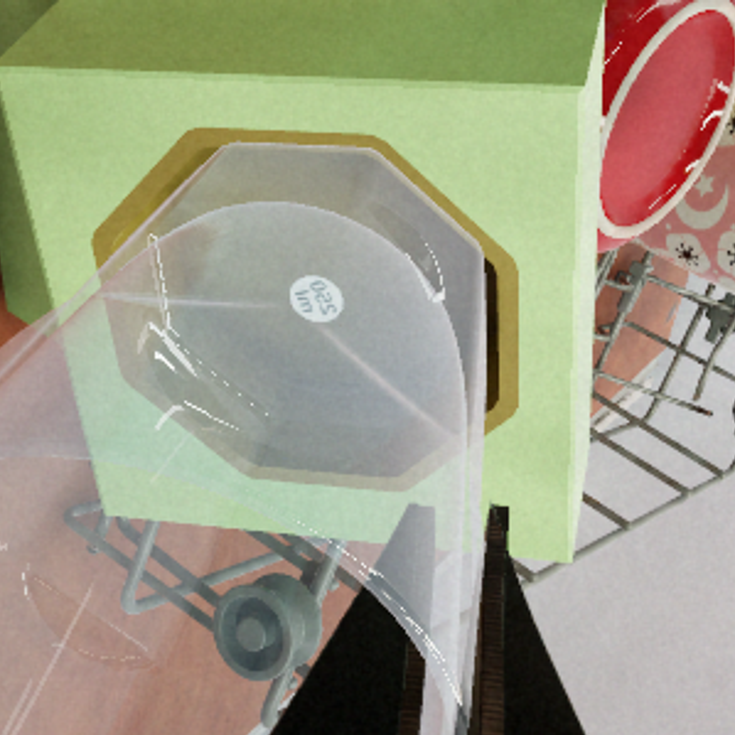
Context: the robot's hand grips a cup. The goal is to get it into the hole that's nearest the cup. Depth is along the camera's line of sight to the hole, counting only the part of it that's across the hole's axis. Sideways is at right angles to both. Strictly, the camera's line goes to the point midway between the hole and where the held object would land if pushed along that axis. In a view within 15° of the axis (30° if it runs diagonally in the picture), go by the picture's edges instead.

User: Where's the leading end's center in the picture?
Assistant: (318, 293)

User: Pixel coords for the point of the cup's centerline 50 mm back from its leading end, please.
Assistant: (237, 477)

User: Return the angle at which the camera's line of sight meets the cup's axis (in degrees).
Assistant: 36.7°

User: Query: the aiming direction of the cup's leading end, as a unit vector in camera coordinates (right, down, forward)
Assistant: [0.20, -0.60, 0.77]

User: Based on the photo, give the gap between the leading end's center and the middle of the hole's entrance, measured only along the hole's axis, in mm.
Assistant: 5.0 mm

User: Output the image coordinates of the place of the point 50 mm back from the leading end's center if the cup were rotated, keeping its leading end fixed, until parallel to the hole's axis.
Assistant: (235, 476)

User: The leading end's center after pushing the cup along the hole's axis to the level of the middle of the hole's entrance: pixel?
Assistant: (325, 277)

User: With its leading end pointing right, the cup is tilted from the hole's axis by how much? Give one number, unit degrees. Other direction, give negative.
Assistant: -0.4

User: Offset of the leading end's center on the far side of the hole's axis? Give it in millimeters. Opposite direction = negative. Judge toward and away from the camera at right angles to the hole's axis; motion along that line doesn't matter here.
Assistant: -11.7

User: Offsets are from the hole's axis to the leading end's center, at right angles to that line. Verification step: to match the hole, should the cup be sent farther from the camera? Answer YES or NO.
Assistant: YES
